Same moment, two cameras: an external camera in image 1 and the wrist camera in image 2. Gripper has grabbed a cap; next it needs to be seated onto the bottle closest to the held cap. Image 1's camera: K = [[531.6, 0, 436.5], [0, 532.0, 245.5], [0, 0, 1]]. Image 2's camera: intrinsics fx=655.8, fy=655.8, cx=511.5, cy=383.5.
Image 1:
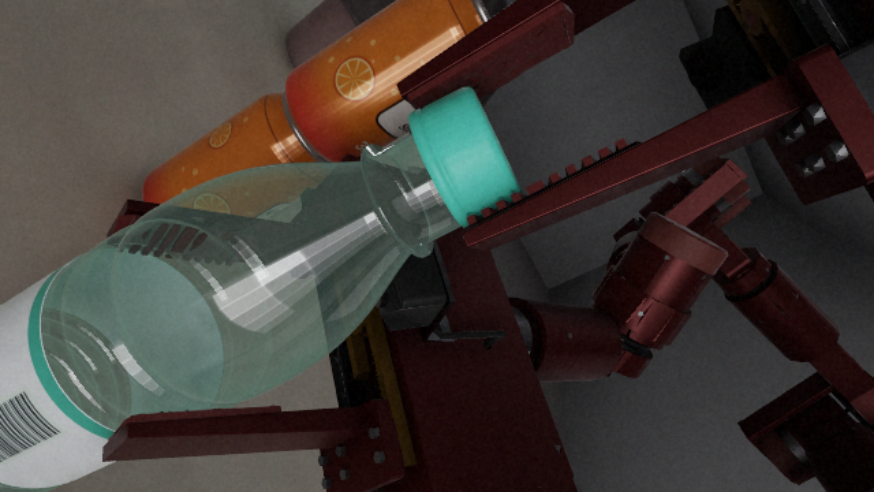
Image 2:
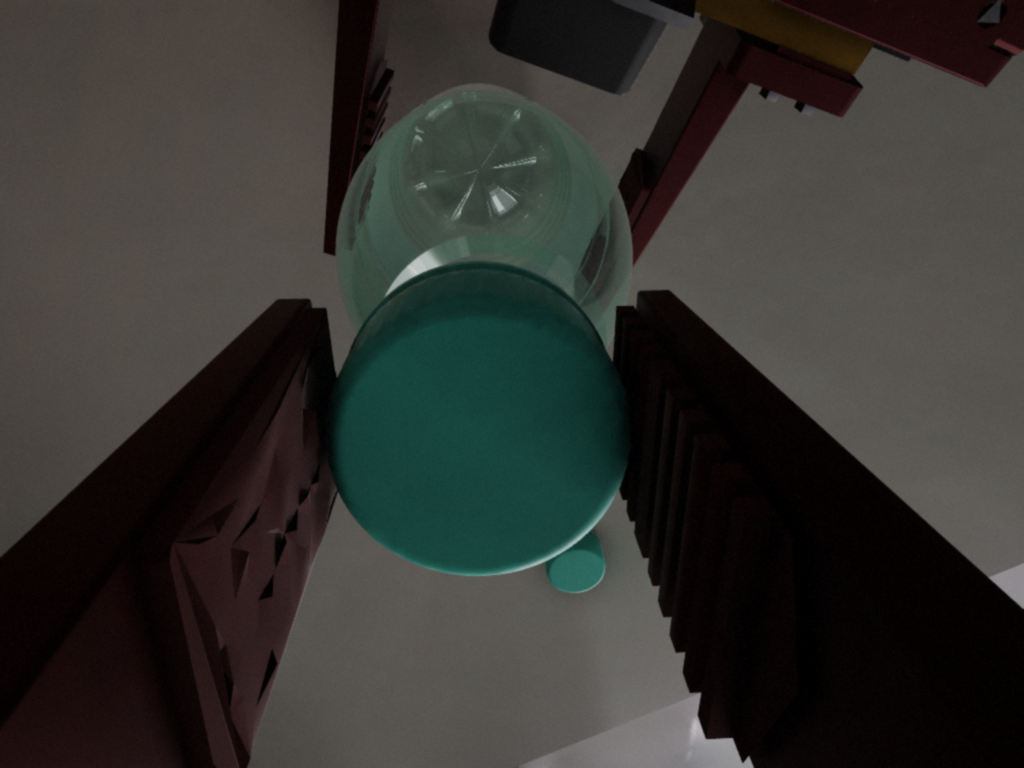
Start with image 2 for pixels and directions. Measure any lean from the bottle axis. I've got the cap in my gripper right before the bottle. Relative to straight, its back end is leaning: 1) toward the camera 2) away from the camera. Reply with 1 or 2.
1
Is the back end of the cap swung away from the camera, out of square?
No
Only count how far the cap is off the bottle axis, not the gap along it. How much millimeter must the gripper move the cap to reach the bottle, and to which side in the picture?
1.8 mm to the right
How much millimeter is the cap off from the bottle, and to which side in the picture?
1.8 mm to the left
